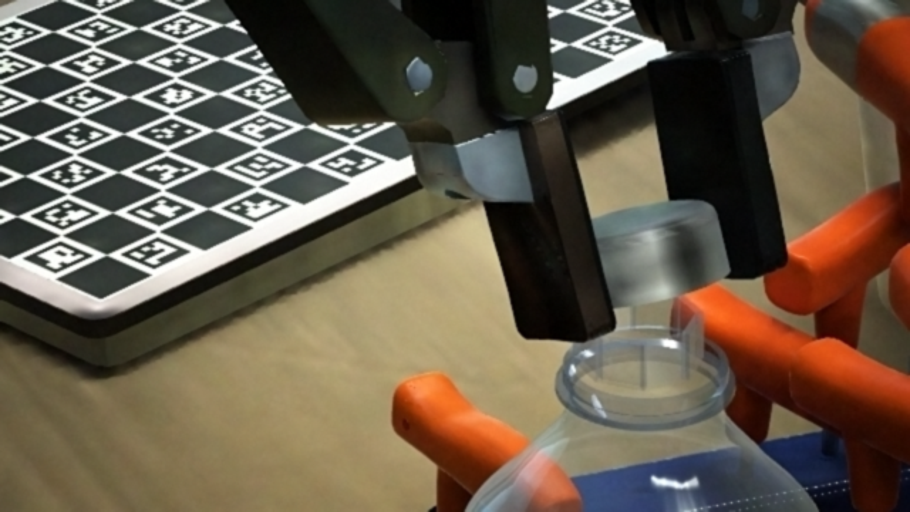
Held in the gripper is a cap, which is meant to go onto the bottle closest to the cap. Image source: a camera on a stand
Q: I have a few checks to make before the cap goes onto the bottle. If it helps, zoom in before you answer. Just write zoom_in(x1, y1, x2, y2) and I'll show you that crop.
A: zoom_in(520, 200, 770, 450)
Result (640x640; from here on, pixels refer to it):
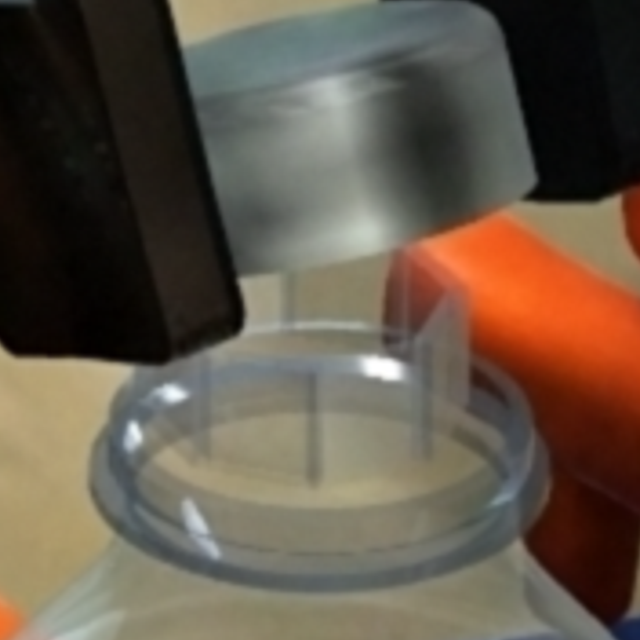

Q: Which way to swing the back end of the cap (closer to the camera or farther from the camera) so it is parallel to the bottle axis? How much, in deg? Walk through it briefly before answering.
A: If it were straight, the cap would be seen about 63° from end-on
It's seen about 79° from end-on
Its back end leans 79 - 63 = 16° farther from the camera, so its bottom points closer to the camera
=> 16 degrees closer

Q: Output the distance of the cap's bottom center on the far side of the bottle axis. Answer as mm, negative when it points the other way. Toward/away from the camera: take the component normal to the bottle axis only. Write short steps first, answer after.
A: Bottom at [336, 219], bottle at [302, 295]
Gap along the axis ≈ 6.2 mm
Pushed straight on, it lands at [335, 306]
Its miss has a component of 10.8 px closer to the camera
Scale that way ≈ 7.13 px/mm
Offset = 10.8 / 7.13 = 1.5 mm
=> -1.5
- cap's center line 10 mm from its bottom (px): [302, 69]
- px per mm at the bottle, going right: 15.5
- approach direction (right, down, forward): [0.02, 0.90, 0.44]
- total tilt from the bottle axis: 20 degrees
